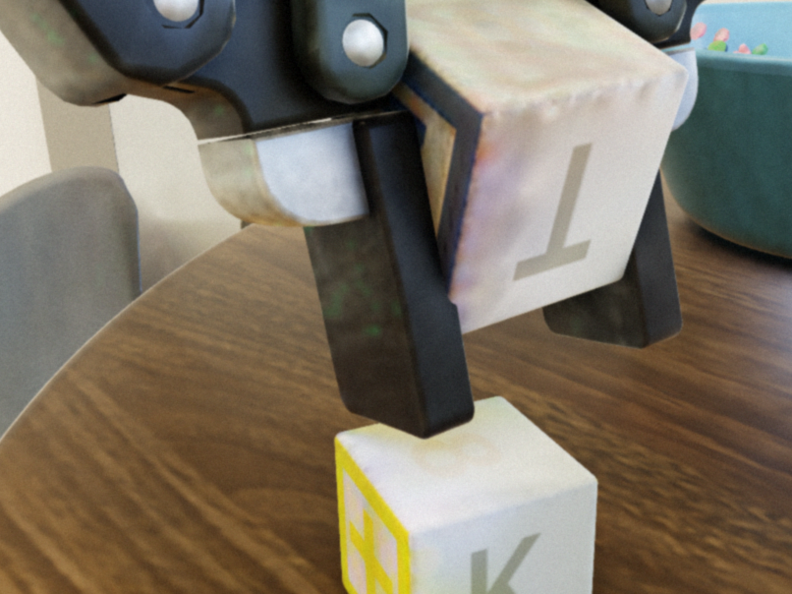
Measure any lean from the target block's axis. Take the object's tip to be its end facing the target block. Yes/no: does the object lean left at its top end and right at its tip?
no
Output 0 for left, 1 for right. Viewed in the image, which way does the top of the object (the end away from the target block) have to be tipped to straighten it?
0
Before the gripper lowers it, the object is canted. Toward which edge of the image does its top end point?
Right
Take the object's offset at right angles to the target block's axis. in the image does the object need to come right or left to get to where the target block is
left
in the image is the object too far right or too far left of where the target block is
too far right
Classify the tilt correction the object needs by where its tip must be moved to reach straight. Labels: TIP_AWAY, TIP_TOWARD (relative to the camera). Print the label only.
TIP_TOWARD
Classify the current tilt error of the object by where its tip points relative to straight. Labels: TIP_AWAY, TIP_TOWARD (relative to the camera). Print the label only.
TIP_AWAY
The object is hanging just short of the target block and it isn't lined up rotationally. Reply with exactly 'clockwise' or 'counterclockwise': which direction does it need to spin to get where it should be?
clockwise
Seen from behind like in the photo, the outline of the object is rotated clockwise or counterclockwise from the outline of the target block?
counterclockwise
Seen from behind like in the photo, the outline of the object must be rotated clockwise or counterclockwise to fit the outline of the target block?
clockwise
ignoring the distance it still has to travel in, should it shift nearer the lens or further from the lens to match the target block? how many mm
further from the lens, 4 mm
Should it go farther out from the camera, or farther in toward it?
Farther out from the camera, 4 mm.
